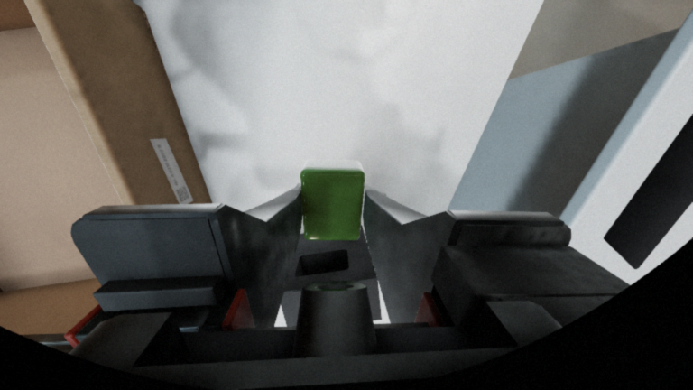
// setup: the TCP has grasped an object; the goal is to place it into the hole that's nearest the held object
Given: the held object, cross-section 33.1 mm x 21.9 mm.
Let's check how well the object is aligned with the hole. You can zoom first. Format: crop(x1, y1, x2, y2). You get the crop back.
crop(240, 100, 430, 290)
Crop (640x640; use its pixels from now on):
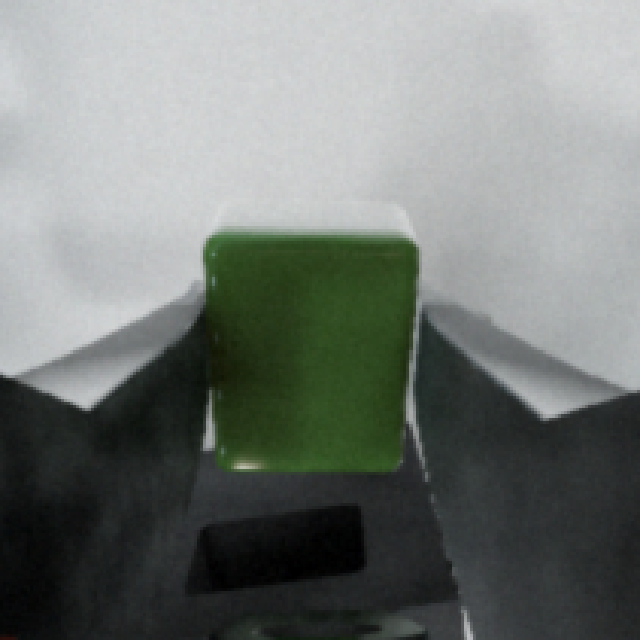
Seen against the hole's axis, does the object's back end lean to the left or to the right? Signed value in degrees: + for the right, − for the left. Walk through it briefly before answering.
Leading end at (309, 442)
30 mm back along its center line: (312, 296)
If it were straight, that would be at (284, 289)
The difference has a component of 24.6 px to the right
At about 5.79 px/mm, that's 24.6 / 5.79 = 4.2 mm
Its back end leans asin(4.2 / 30) = 8° that way, so its leading end points to the left
Final answer: 8
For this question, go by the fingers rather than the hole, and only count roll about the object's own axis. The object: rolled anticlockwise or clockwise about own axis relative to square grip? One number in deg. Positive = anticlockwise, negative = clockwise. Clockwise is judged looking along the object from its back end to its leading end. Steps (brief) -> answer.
Across its leading end, its midline runs from (224, 441) to (394, 442)
Square in the fingers, that would run from (224, 442) to (394, 442)
So it's rolled about 1° clockwise
Final answer: -1
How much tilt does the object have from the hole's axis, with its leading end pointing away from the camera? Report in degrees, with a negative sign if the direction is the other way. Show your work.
If it were straight, the object would be seen about 63° from end-on
It's seen about 54° from end-on
Its back end leans 63 - 54 = 9° nearer to the camera, so its leading end points further from the camera
Final answer: 9
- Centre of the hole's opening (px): (278, 546)
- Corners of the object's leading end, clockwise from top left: (230, 410), (389, 411), (400, 478), (216, 478)
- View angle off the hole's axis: 56°
